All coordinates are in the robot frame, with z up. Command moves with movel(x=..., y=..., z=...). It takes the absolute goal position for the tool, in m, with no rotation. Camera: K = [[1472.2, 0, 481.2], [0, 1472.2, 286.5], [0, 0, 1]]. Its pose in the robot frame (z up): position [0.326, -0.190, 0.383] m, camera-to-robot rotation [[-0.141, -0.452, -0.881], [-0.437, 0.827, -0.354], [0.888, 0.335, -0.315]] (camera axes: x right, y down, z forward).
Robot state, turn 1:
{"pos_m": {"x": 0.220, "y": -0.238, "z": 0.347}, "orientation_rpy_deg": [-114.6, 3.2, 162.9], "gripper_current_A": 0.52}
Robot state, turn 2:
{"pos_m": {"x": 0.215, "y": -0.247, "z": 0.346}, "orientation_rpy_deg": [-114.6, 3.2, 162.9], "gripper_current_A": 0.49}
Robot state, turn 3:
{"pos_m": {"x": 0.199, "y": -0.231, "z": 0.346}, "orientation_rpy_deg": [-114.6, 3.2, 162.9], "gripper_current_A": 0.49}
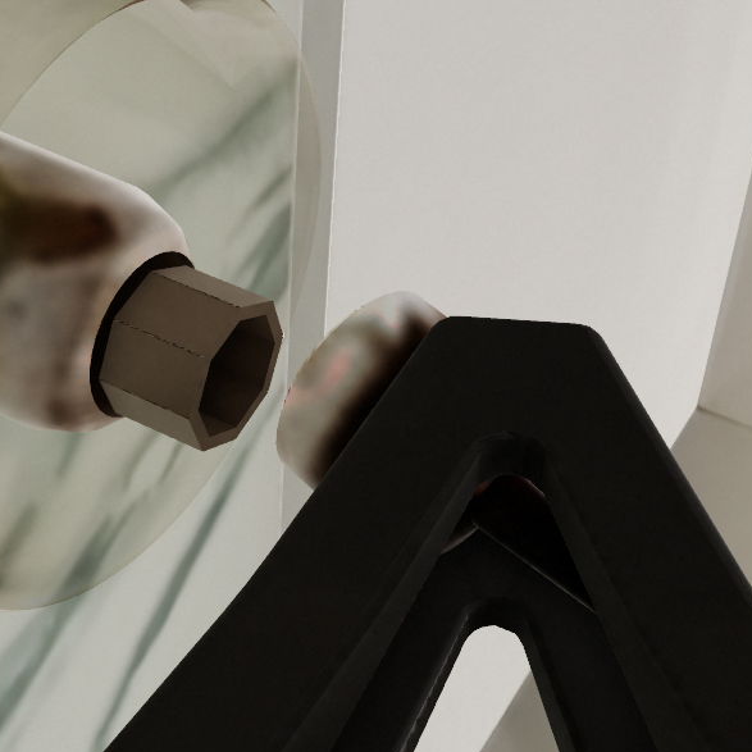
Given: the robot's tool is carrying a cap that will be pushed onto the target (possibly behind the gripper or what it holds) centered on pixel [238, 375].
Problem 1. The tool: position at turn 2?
{"x": 0.215, "y": -0.247, "z": 0.346}
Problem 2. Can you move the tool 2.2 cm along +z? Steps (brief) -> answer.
Now at {"x": 0.199, "y": -0.231, "z": 0.346}
Move by {"x": 0.000, "y": 0.000, "z": 0.022}
x: 0.199 + 0.000 = 0.199
y: -0.231 + 0.000 = -0.231
z: 0.346 + 0.022 = 0.368
Answer: movel(x=0.199, y=-0.231, z=0.368)
